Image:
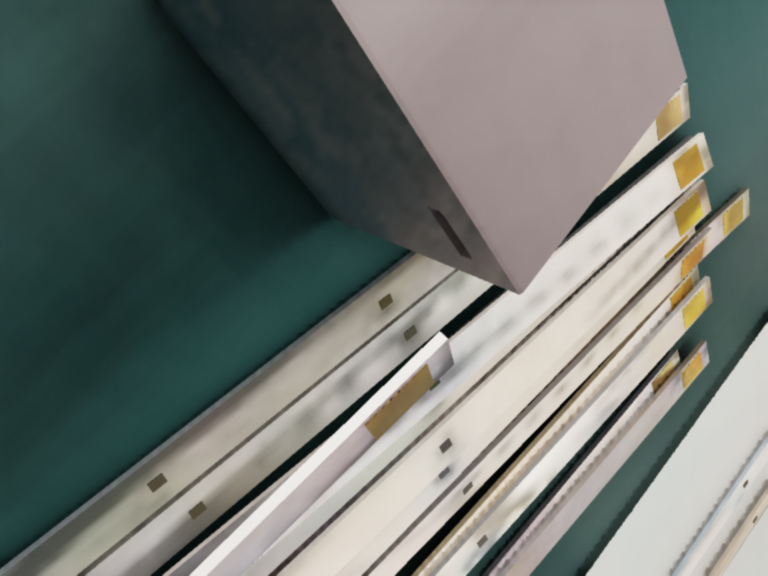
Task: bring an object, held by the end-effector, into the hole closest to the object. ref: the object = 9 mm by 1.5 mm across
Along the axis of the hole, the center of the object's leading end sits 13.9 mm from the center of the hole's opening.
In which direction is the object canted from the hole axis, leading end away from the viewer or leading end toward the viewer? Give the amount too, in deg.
Toward, 2.2°
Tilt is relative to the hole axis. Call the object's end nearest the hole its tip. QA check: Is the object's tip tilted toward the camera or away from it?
The tip is tilted 2.2° toward the camera.
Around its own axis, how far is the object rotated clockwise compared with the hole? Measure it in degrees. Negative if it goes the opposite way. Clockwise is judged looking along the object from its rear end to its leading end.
25.6
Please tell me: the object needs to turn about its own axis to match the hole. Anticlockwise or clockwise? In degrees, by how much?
Anticlockwise, 25.6°
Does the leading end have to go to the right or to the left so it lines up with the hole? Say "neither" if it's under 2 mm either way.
Left
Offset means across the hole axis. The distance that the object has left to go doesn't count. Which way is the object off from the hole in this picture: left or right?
right
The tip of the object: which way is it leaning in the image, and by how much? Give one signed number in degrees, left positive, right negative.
-7.5°
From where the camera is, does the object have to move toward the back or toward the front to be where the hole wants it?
back
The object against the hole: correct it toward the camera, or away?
away
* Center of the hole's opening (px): (451,234)
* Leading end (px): (447,348)
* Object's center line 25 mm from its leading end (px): (287,505)
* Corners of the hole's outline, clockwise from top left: (427,207), (441,211), (473,260), (460,255)
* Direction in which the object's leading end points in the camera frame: [0.72, -0.68, 0.17]
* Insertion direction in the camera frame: [0.62, -0.76, 0.22]
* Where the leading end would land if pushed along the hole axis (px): (517,258)
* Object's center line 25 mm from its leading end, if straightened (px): (309,526)
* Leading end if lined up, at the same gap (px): (385,316)
